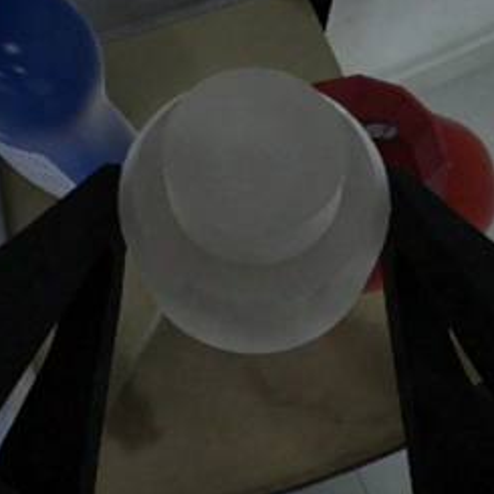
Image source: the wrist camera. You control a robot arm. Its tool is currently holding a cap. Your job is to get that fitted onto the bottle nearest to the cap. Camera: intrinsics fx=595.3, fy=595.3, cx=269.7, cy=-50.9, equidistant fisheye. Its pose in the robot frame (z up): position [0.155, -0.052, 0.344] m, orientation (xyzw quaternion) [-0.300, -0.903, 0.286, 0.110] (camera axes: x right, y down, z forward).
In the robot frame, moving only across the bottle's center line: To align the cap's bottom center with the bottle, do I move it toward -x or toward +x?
-x

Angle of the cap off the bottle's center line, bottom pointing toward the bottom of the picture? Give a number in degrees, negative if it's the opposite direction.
+13

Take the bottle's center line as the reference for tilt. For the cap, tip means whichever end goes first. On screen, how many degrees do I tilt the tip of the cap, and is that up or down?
13°, up

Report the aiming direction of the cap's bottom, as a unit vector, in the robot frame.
[0.13, 0.18, -0.98]

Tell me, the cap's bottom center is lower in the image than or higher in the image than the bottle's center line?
lower

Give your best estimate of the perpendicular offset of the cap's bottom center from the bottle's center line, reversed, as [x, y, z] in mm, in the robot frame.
[-27.7, 0.2, 0.0]
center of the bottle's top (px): (359, 160)
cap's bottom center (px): (253, 231)
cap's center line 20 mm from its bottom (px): (253, 186)
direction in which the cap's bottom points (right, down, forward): [-0.02, 0.75, 0.67]
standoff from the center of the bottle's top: 10.2 mm
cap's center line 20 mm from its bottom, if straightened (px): (254, 212)
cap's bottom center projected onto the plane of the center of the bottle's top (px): (253, 238)
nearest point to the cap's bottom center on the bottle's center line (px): (367, 147)
